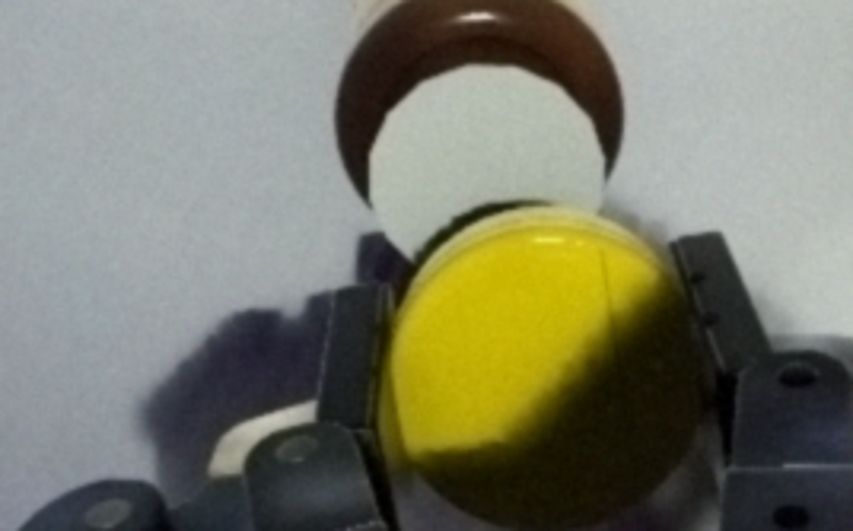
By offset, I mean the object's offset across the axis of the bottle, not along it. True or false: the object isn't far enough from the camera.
False
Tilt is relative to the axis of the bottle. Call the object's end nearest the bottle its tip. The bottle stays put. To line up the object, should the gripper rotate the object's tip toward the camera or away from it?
Rotate the tip 12° toward the camera.
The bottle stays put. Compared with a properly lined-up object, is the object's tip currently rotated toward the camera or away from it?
The tip is rotated 12° away from the camera.
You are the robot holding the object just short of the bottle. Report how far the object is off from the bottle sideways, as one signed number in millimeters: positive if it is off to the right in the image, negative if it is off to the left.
+4.7 mm
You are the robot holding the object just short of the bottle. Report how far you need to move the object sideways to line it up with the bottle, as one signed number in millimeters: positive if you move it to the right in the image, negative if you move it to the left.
-4.7 mm
